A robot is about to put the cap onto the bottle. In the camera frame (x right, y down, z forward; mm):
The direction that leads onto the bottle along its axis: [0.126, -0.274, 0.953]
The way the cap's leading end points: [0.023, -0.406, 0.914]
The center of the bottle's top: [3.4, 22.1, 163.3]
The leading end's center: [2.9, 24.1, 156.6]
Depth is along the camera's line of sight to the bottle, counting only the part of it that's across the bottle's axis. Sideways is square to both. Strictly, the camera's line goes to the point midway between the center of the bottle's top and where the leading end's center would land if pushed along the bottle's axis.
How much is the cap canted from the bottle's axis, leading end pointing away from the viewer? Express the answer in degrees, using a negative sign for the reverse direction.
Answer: -6
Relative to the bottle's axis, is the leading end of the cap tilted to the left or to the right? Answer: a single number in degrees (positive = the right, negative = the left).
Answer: -8
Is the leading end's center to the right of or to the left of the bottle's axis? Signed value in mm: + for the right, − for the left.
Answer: 0.3
